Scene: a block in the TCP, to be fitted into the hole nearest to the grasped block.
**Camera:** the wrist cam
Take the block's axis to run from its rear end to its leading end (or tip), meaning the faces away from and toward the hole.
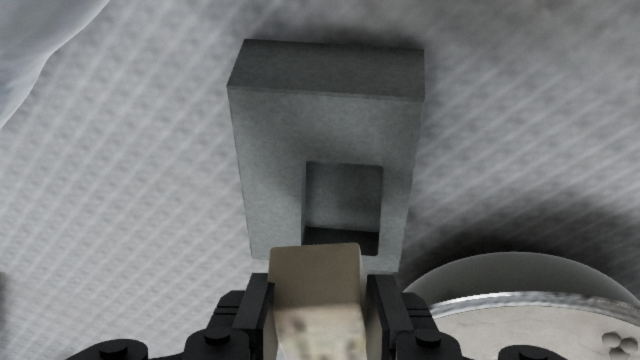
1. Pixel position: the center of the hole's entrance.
(340, 211)
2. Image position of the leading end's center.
(323, 281)
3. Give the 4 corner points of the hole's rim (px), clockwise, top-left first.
(297, 159), (387, 166), (377, 256), (301, 249)
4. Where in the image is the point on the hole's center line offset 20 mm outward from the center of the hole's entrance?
(334, 261)
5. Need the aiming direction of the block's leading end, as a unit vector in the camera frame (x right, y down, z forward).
[0.02, -0.80, 0.60]
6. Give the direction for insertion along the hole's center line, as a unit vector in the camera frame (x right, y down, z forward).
[0.12, -0.70, 0.70]
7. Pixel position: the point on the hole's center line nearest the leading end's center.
(331, 282)
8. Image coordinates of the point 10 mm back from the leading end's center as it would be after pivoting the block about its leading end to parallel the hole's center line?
(318, 311)
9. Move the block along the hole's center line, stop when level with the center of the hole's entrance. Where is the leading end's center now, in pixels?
(332, 210)
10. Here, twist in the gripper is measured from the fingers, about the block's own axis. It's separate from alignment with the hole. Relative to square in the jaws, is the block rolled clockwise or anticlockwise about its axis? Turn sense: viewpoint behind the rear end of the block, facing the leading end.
Anticlockwise
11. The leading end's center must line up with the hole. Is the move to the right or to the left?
Right
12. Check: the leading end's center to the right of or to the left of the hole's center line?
Left
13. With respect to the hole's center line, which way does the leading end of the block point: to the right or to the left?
Left
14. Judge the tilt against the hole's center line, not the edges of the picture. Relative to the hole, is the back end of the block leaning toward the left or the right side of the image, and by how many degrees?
Toward the right side, 6 degrees
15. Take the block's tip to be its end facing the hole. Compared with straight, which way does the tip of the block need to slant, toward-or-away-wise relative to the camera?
Away from the camera
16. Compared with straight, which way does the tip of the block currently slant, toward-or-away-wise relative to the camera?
Toward the camera
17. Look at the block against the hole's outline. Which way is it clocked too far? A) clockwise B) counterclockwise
B
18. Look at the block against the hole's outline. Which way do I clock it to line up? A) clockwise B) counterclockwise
A
